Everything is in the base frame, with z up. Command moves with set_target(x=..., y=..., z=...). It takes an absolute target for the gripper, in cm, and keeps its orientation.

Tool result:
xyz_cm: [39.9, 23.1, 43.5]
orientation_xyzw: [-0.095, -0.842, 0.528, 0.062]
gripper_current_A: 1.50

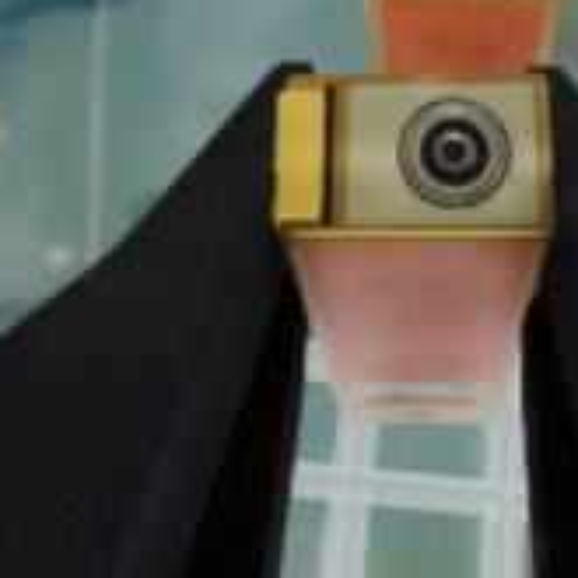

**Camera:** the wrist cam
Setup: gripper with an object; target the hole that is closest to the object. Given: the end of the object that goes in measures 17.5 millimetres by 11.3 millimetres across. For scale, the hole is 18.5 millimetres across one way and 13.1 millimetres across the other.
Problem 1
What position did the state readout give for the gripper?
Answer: [39.9, 23.1, 43.5]
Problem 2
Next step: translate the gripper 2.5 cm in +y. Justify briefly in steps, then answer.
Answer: Now at [39.9, 23.1, 43.5]
Move by [0.0, 2.5, 0.0]
x: 39.9 + 0.0 = 39.9
y: 23.1 + 2.5 = 25.6
z: 43.5 + 0.0 = 43.5
Answer: set_target(x=39.9, y=25.6, z=43.5)
